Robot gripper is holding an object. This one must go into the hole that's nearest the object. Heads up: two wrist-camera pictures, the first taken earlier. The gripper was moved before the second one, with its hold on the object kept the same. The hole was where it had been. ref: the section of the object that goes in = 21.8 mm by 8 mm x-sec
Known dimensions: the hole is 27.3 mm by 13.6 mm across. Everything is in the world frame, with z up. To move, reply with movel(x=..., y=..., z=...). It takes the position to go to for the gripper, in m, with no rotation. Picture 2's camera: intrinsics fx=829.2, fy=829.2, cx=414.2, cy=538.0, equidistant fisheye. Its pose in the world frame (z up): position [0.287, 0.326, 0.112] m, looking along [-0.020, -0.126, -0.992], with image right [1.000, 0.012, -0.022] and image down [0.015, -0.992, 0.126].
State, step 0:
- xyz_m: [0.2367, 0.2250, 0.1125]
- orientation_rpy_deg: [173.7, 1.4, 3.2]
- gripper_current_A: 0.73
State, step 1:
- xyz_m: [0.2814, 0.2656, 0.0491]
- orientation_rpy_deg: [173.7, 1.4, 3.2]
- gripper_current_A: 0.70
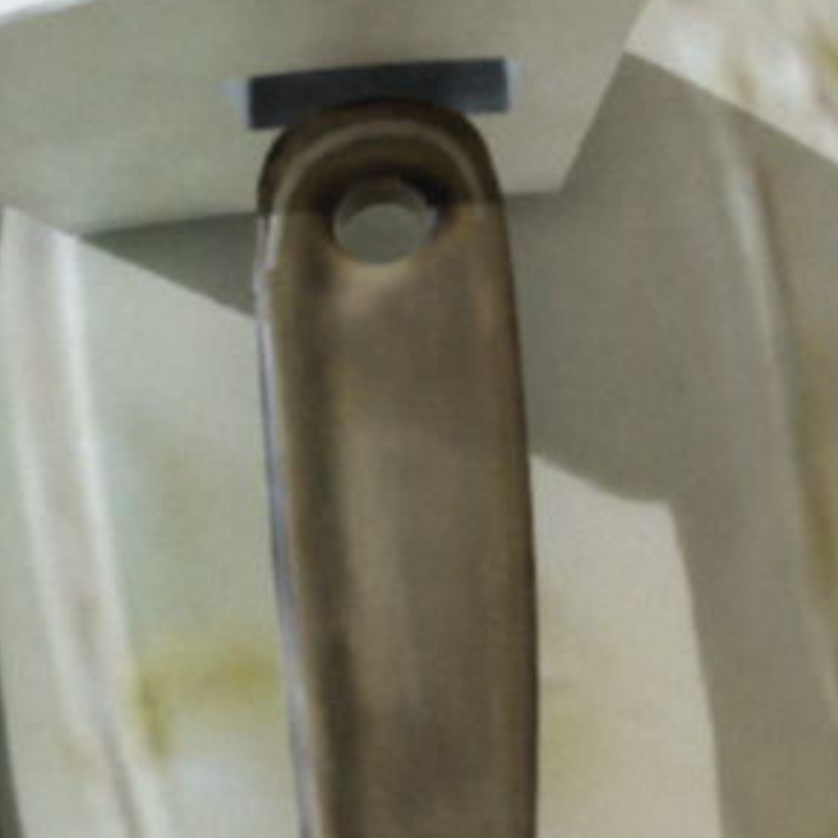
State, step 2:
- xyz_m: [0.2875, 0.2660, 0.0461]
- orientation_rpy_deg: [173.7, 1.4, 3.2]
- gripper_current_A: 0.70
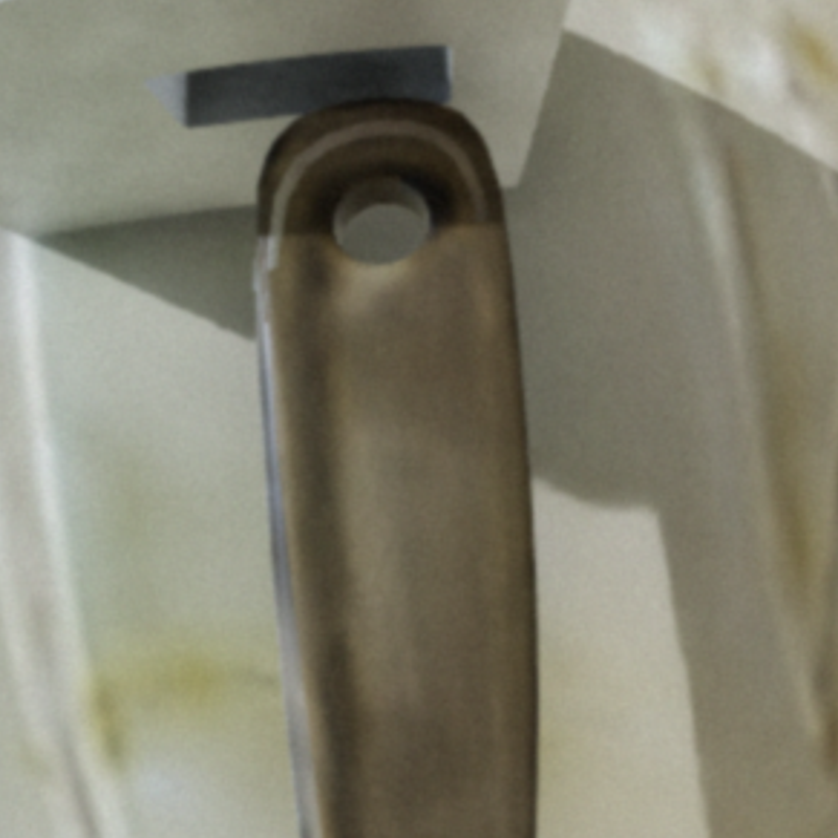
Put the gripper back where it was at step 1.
movel(x=0.2814, y=0.2656, z=0.0491)
